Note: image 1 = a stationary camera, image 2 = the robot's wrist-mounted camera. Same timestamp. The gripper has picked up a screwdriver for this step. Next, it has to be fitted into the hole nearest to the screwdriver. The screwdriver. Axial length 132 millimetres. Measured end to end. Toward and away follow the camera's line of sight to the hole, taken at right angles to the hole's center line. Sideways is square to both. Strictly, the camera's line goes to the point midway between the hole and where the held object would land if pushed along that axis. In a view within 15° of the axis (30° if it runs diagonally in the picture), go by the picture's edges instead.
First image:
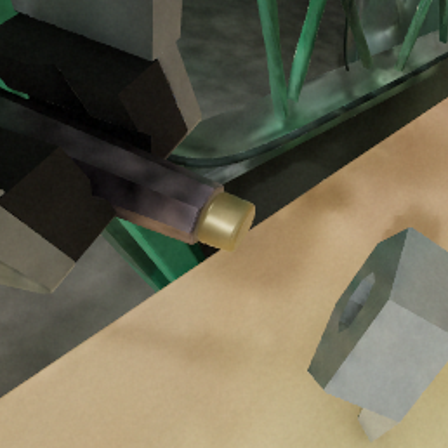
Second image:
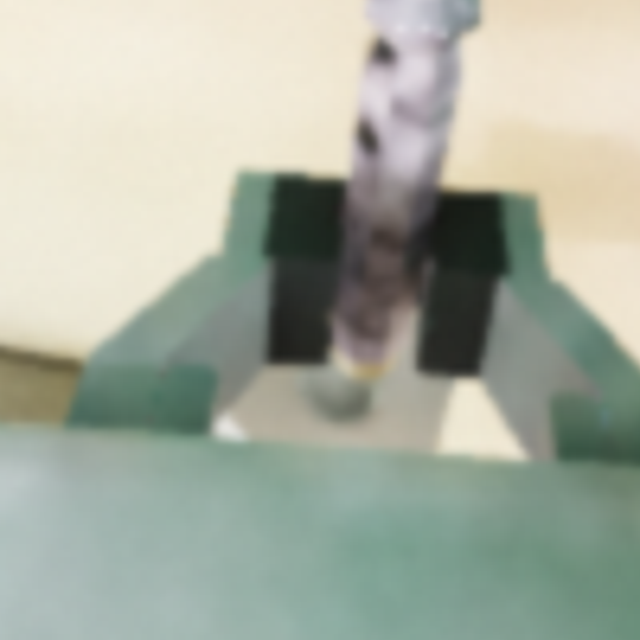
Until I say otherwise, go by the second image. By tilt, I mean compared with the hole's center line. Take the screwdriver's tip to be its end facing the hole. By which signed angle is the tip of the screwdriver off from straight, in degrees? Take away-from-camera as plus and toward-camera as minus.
-3°
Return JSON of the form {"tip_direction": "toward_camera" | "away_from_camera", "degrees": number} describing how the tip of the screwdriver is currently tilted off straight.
{"tip_direction": "toward_camera", "degrees": 3}
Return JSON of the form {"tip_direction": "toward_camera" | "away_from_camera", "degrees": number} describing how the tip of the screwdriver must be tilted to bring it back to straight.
{"tip_direction": "away_from_camera", "degrees": 3}
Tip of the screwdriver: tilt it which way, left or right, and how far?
8° to the left
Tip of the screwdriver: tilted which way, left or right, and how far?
8° to the right
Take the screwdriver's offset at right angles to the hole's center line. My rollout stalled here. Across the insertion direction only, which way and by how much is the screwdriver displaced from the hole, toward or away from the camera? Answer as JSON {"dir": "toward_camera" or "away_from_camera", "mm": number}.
{"dir": "toward_camera", "mm": 6.5}
